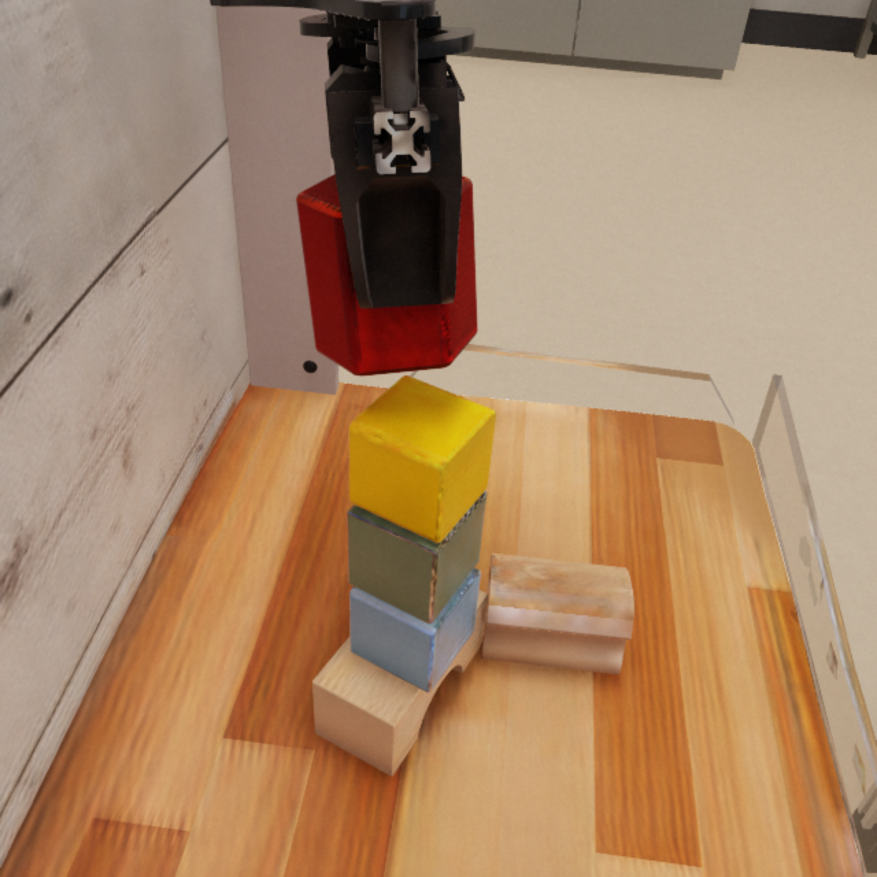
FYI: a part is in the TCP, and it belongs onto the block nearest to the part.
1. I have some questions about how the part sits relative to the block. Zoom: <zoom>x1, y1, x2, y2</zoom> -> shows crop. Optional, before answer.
<zoom>230, 210, 570, 550</zoom>
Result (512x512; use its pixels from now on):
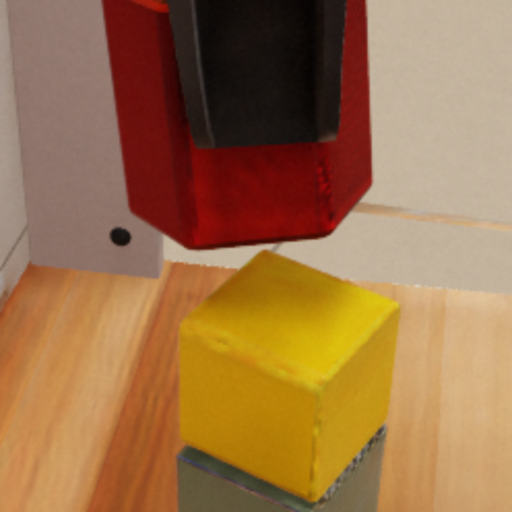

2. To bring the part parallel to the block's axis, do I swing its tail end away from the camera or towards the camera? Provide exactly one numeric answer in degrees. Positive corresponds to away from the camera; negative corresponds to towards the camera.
-9

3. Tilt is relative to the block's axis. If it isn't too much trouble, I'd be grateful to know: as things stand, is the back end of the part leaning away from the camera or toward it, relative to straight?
Away

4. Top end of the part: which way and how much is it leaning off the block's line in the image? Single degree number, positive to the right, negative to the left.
-6°

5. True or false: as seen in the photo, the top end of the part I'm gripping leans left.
True

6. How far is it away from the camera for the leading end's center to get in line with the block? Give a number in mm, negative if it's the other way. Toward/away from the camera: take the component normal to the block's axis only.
-8

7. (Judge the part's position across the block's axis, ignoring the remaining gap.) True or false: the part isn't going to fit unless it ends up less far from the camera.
True
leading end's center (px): (251,201)
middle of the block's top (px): (291,308)
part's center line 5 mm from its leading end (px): (249,174)
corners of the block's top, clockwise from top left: (176,319), (263,243), (403,298), (323,382)
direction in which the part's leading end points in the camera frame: [0.05, 0.87, 0.49]
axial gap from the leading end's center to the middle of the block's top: 16 mm
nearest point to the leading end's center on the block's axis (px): (296,230)
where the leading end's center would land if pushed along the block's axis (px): (249,279)
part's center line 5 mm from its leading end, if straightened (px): (252,176)
